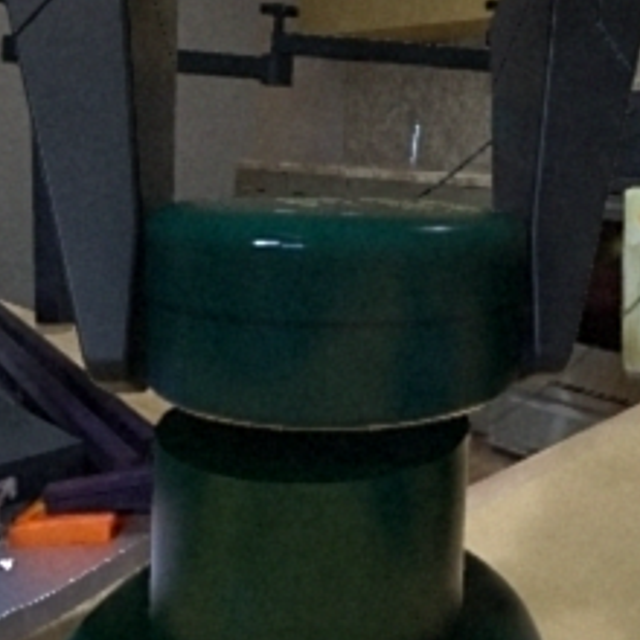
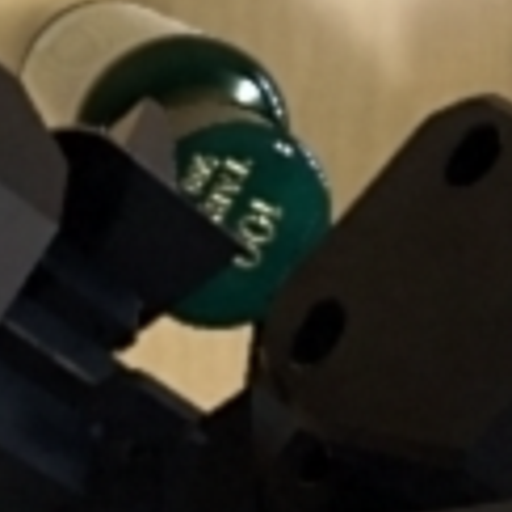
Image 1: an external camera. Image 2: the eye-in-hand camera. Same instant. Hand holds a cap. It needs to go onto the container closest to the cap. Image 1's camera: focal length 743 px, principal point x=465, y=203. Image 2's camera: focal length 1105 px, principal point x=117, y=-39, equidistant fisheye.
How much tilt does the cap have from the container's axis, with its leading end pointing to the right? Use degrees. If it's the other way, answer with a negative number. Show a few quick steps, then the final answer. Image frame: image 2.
Leading end at x=203, y=202
10 mm back along its center line: x=220, y=218
If it were straight, that would be at x=220, y=217
The difference has a component of 0.1 px to the left
At about 5.11 px/mm, that's 0.1 / 5.11 = 0.0 mm
Its tail end leans asin(0.0 / 10) = 0° that way
So: 0
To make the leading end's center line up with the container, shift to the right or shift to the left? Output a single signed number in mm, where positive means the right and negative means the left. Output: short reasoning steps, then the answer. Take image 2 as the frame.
Leading end at x=203, y=202, container at x=224, y=179
Gap along the axis ≈ 3.3 mm
Pushed straight on, it lands at x=198, y=198
Its miss has a component of 26.7 px to the left
Scale that way ≈ 4.82 px/mm
Offset = 26.7 / 4.82 = 5.5 mm
So: 5.5
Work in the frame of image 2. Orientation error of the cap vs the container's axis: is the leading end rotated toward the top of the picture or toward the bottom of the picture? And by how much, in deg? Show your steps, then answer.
Leading end at x=203, y=202
10 mm back along its center line: x=220, y=218
If it were straight, that would be at x=220, y=217
The difference has a component of 0.8 px toward the bottom of the picture
At about 5.15 px/mm, that's 0.8 / 5.15 = 0.2 mm
Its tail end leans asin(0.2 / 10) = 1° that way, so its leading end points toward the top of the picture
So: up, 1°
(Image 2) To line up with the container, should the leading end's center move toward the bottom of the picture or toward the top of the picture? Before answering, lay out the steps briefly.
Leading end at x=203, y=202, container at x=224, y=179
Gap along the axis ≈ 3.3 mm
Pushed straight on, it lands at x=198, y=198
Its miss has a component of 16.1 px toward the bottom of the picture
Scale that way ≈ 4.9 px/mm
Offset = 16.1 / 4.9 = 3.3 mm
So: up
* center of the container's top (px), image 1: x=318, y=417
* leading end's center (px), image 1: x=339, y=369
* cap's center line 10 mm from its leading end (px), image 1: x=342, y=279
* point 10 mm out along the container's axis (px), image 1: x=322, y=320
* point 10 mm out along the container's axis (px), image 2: x=242, y=193
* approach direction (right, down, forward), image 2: [-0.25, -0.07, 0.97]
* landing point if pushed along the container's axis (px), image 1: x=338, y=398
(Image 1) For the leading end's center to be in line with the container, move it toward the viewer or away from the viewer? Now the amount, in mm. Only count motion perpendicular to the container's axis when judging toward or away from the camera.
toward, 6.1 mm
